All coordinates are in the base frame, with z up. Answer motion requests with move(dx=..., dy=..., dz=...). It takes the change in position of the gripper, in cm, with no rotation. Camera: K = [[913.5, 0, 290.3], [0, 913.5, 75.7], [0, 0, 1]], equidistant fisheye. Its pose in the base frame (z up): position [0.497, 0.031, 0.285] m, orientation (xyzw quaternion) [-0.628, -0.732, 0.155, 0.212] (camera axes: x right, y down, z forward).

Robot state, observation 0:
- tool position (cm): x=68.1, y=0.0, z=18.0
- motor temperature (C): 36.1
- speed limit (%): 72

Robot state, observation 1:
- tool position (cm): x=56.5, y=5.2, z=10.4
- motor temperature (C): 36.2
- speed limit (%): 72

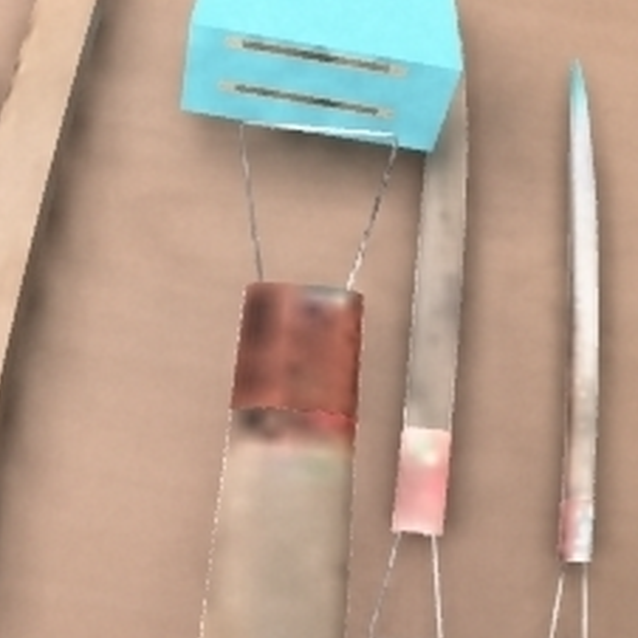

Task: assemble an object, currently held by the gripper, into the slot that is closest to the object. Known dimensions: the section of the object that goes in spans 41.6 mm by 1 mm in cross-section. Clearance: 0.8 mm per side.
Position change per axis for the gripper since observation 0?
x=-11.6, y=5.2, z=-7.6

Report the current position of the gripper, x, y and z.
x=56.5, y=5.2, z=10.4

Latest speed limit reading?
72%
